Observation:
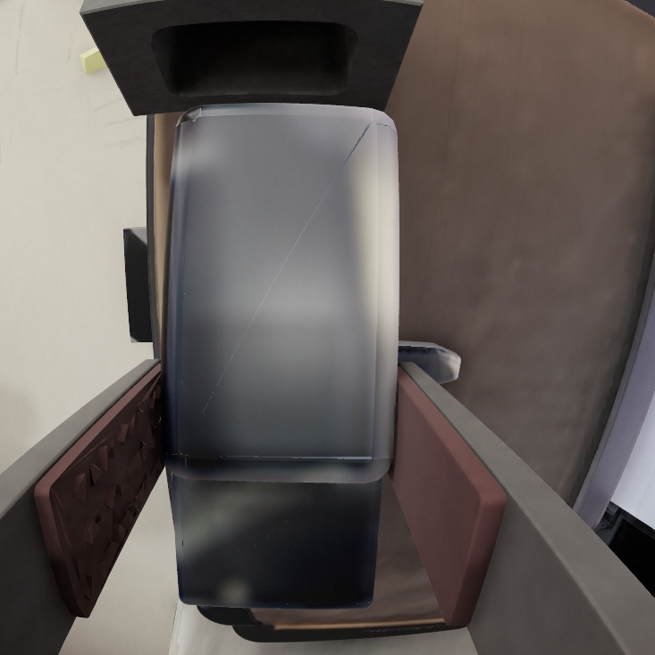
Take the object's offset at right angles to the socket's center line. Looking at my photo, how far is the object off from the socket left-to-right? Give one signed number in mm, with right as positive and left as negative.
+8 mm

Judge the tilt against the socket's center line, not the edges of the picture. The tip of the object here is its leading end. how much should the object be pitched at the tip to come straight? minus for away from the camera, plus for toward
-5°
